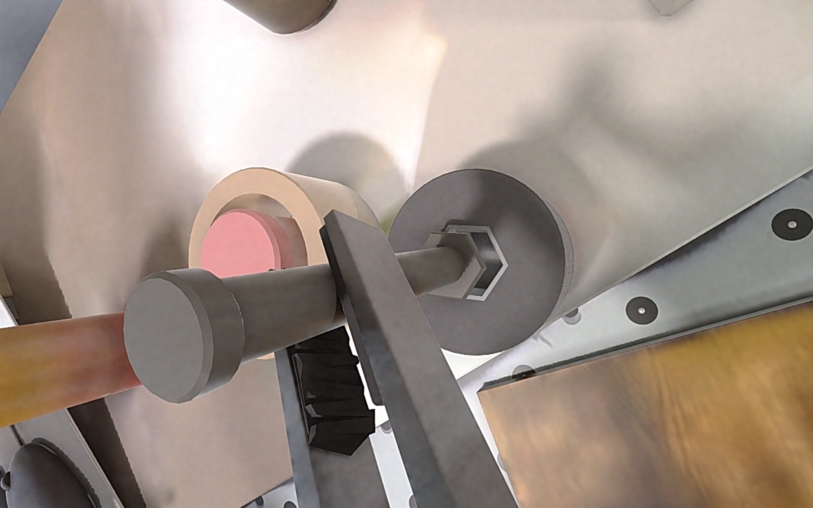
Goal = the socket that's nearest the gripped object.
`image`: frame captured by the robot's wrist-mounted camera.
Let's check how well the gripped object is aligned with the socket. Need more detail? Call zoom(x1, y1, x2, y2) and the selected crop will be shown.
zoom(250, 80, 570, 400)
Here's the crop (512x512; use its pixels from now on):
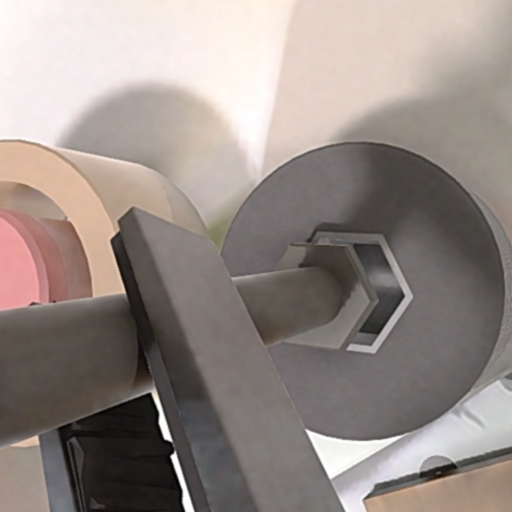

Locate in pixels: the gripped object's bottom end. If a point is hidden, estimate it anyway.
(322, 294)

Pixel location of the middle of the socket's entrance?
(345, 291)

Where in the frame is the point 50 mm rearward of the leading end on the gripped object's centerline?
(248, 311)

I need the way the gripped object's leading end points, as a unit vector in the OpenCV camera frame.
[0.43, -0.05, 0.90]

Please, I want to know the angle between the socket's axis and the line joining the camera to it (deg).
19 deg

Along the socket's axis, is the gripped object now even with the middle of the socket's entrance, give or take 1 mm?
no

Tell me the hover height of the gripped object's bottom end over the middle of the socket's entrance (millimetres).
7 mm

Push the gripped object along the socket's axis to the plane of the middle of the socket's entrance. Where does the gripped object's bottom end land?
(330, 294)

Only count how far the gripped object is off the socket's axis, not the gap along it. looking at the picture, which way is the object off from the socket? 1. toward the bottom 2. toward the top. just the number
1

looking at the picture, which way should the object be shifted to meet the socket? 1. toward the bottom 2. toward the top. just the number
2

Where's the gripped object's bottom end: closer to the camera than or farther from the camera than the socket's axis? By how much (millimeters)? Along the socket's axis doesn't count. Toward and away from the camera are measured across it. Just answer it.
farther, 5 mm

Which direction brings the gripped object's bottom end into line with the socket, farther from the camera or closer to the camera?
closer

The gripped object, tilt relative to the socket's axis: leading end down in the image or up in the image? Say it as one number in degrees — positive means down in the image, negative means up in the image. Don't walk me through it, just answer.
-3

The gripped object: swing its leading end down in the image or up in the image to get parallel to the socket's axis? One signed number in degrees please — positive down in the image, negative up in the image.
3

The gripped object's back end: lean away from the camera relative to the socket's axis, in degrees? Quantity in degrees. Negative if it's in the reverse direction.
-1

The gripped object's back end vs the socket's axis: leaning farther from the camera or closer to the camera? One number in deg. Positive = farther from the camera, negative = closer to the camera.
-1
